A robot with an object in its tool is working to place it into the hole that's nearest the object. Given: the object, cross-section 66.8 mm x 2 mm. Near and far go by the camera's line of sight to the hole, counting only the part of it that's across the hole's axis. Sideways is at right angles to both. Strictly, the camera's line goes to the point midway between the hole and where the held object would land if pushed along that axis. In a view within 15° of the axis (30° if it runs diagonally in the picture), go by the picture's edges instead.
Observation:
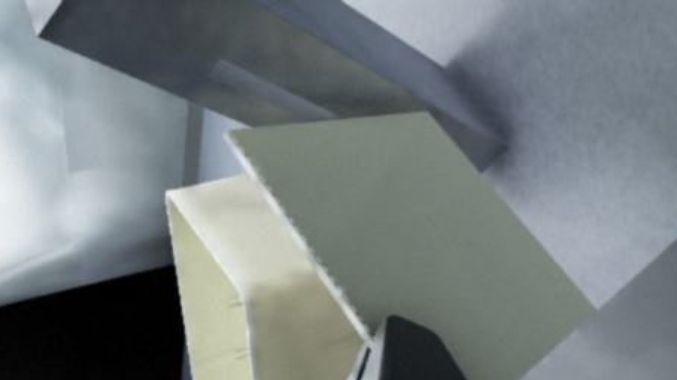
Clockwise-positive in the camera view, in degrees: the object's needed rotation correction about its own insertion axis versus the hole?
18°

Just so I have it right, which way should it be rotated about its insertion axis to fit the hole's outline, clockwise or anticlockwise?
Clockwise

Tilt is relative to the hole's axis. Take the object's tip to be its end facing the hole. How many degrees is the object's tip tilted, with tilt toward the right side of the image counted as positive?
-5°

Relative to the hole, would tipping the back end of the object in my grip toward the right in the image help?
No

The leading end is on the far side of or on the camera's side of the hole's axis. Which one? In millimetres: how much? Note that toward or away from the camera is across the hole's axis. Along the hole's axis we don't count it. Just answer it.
Camera's side, 4.9 mm

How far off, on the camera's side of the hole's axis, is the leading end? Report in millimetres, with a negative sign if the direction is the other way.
4.9

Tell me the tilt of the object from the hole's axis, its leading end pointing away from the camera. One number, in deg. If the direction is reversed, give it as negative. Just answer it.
-12

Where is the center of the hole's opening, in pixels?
x=317, y=115

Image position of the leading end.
x=335, y=121

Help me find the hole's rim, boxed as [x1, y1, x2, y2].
[207, 58, 404, 160]

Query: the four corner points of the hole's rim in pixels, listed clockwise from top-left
x=220, y=58, x=404, y=148, x=392, y=160, x=207, y=74

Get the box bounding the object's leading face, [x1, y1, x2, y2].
[223, 110, 426, 136]

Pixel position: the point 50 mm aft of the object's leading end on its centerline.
x=462, y=284

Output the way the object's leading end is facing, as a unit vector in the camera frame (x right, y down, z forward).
[-0.53, -0.74, 0.41]

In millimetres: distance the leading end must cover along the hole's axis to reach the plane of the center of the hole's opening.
9.0 mm

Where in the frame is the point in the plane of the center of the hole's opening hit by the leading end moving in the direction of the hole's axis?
x=320, y=98
